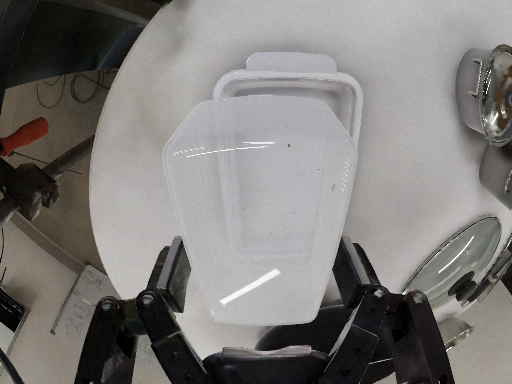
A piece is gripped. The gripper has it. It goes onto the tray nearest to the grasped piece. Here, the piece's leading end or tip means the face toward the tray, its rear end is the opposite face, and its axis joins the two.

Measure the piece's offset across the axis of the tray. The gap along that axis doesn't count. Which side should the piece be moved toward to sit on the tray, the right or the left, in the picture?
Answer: right

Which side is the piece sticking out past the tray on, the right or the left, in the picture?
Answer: left

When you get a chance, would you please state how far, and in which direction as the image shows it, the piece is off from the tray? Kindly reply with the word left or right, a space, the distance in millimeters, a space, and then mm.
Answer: left 22 mm

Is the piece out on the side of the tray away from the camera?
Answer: Yes

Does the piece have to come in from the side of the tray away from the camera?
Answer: Yes

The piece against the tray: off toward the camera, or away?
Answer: away

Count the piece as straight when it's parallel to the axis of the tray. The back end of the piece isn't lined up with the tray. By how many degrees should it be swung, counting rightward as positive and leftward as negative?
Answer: +4°
